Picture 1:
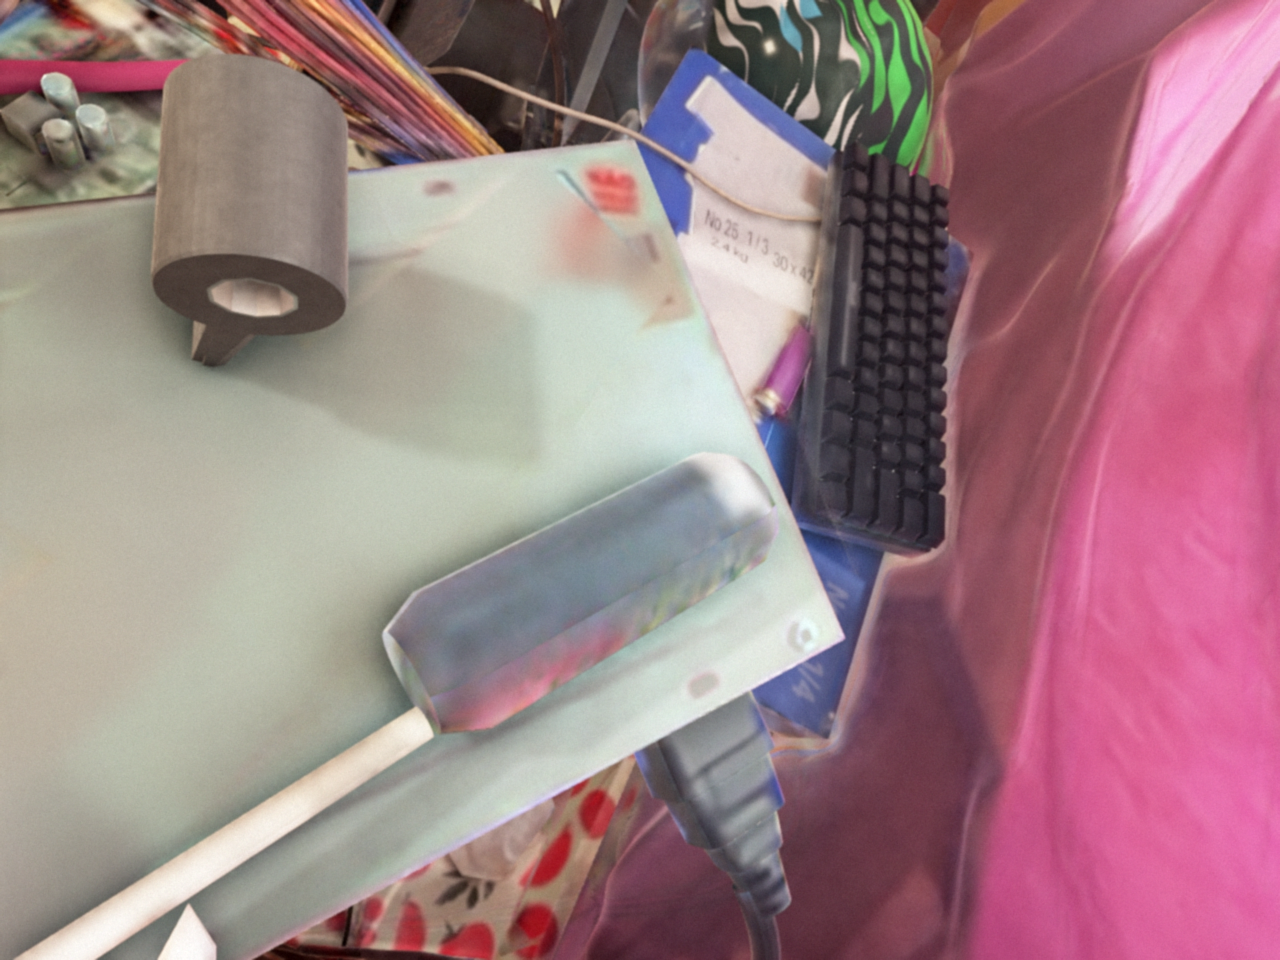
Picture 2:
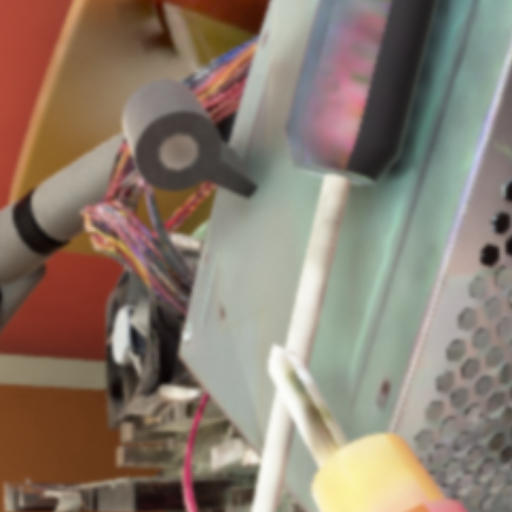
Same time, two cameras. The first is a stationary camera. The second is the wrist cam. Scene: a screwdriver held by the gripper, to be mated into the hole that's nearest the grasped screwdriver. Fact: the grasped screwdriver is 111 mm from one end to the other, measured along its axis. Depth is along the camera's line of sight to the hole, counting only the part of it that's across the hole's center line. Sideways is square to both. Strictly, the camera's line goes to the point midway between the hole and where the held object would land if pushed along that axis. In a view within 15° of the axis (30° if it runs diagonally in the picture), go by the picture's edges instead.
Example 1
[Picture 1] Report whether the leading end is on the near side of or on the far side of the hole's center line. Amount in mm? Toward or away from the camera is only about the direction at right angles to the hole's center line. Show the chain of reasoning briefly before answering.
Picture 1: leading end at (188, 903), hole at (253, 298)
Picture 2: leading end at (273, 344), hole at (178, 152)
Let g be the gap along the axis, d the offset away from picture 1's camera, and s the offset to the right in picture 1
s ≈ -4.3 mm
In picture 1 it looks 64.6 mm out along the axis: 0.9 g + 0.44 d + 0.01 s = 64.6
In picture 2 it looks 0.4 mm across the axis (right is positive): 0.71 d + 0.71 s = 0.4
Solving: g = 69.4 mm, d = 4.9 mm
Final answer: 4.9 mm to the far side
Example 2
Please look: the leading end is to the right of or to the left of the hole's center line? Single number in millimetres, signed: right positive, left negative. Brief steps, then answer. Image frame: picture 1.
Leading end at (188, 903), hole at (253, 298)
Gap along the axis ≈ 69.7 mm
Pushed straight in, it lands at (215, 310)
Its miss has a component of 37.9 px left
Scale that way ≈ 8.87 px/mm
Offset = 37.9 / 8.87 = 4.3 mm
Final answer: -4.3
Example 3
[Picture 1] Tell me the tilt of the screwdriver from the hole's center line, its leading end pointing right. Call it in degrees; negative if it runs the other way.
-1
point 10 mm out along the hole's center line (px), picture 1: (251, 373)
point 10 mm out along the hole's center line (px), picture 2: (186, 168)
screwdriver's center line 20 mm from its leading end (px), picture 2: (319, 427)
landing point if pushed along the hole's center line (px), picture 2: (189, 171)
